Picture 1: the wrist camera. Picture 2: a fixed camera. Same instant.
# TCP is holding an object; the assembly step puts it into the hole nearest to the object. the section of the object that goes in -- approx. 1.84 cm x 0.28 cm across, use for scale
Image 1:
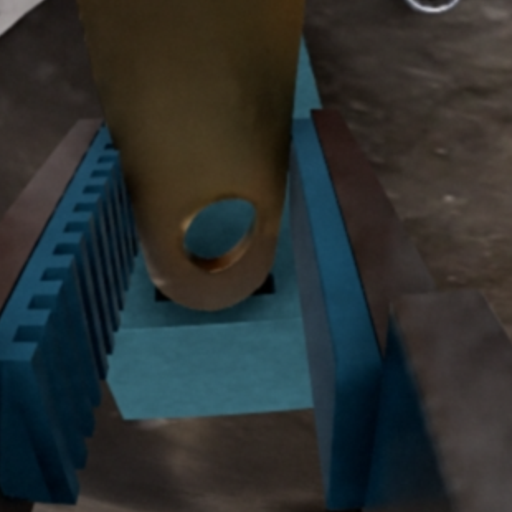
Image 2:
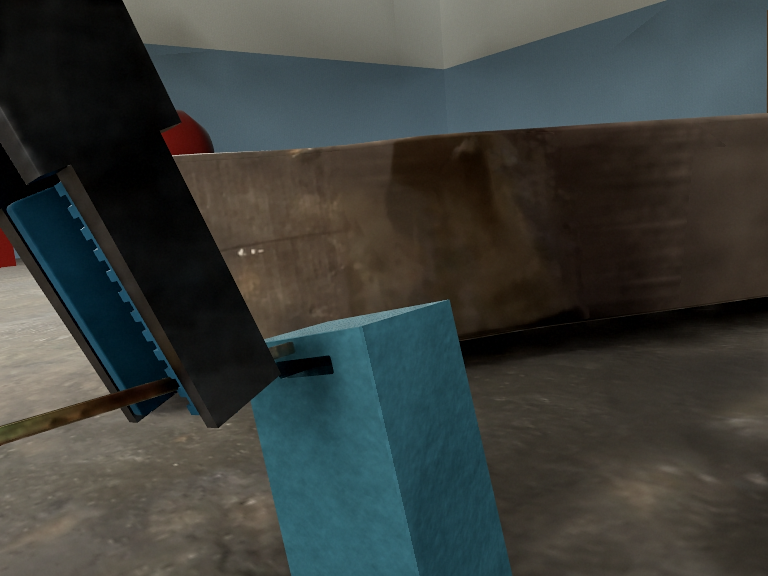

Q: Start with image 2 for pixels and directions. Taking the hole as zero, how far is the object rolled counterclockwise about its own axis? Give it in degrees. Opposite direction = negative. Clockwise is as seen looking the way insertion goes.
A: +6
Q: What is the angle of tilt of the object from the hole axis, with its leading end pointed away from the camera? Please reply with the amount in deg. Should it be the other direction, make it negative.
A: -1
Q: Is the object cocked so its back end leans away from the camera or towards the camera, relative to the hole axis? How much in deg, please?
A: Away, 1°
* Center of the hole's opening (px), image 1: (214, 287)
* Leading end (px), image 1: (215, 304)
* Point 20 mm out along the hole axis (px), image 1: (204, 204)
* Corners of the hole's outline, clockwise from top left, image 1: (155, 281), (273, 272), (275, 293), (154, 301)
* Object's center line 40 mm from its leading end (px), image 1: (194, 99)
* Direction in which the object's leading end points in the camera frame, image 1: [0.04, 0.71, 0.70]
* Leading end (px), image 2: (289, 348)
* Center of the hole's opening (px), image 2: (303, 367)
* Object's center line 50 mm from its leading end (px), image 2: (67, 415)
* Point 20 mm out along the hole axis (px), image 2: (233, 391)
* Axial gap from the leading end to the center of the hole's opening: 2.6 mm
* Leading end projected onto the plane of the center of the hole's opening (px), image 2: (298, 345)
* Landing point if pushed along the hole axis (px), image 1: (216, 313)
